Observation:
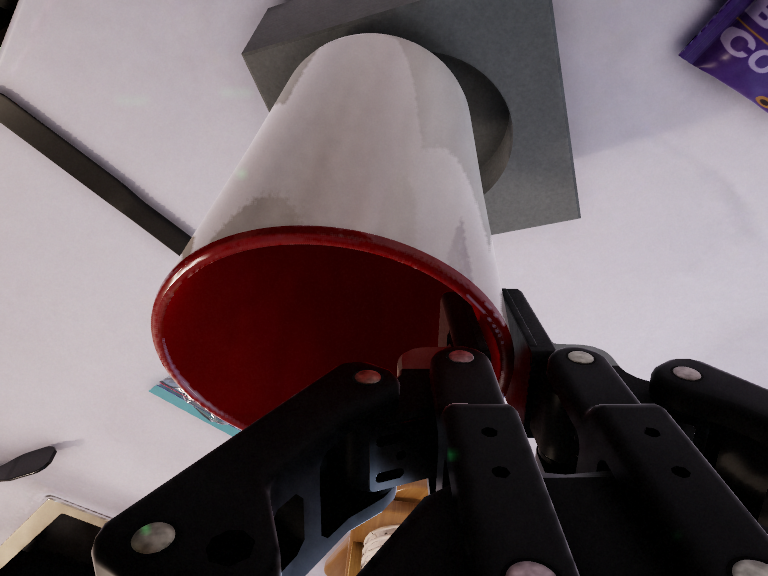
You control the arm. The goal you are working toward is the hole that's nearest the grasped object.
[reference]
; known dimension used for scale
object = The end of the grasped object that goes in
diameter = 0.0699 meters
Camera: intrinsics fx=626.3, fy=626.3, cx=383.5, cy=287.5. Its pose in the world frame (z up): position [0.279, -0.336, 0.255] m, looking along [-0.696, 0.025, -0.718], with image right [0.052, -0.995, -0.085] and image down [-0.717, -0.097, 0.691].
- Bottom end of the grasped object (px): [376, 121]
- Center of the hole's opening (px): [418, 142]
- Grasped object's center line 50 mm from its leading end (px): [359, 211]
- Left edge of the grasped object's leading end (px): [284, 109]
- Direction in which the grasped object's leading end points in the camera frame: [0.09, -0.73, 0.68]
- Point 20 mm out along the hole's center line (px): [416, 171]
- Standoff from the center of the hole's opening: 9 mm
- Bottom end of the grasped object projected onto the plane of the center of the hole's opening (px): [378, 109]
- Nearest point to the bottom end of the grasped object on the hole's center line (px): [417, 155]
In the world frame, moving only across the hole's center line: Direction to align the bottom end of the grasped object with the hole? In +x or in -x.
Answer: -x
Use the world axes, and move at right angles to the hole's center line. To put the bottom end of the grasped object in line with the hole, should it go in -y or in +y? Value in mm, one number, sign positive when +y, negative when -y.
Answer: -16
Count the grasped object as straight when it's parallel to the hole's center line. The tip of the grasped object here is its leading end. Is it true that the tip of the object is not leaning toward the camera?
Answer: No
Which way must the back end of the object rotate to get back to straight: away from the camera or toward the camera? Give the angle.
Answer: Toward the camera, 3°
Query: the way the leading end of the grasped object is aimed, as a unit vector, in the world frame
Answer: [0.05, 0.00, -1.00]
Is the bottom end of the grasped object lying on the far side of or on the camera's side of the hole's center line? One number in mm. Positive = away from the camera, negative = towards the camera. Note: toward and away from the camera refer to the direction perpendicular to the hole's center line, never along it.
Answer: -11
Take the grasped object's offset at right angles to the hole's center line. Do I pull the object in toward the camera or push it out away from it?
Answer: Push it out away from the camera, 11 mm.
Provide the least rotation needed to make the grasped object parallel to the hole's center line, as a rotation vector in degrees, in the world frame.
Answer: [0, 3, 0]
